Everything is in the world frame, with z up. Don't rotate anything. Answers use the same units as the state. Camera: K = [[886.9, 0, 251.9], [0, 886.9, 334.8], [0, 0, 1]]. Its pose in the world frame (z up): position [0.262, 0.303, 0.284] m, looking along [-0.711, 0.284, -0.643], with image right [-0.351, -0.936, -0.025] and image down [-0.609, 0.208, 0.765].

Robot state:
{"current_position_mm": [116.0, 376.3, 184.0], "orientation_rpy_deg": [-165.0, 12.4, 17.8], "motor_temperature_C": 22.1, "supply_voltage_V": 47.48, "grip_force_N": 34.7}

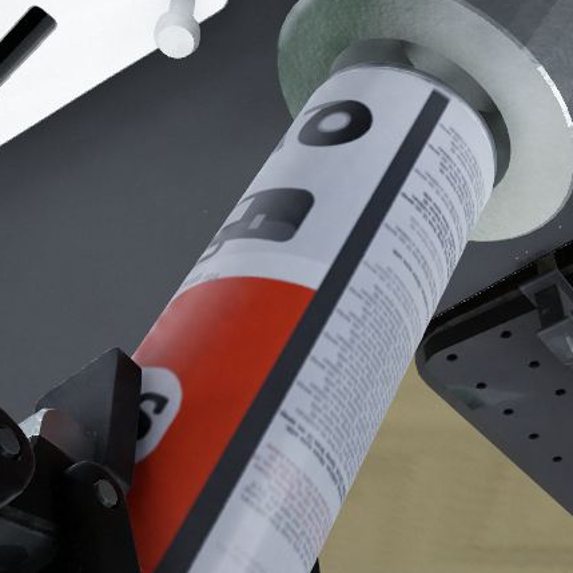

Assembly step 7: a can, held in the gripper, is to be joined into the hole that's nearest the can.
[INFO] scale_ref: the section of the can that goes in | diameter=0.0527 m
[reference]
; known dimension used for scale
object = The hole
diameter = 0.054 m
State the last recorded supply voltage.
47.48 V
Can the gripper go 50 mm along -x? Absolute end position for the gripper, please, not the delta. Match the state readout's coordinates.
[66.0, 376.3, 184.0]
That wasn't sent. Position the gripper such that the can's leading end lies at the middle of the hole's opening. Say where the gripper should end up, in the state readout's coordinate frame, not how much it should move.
[116.4, 371.7, 177.4]
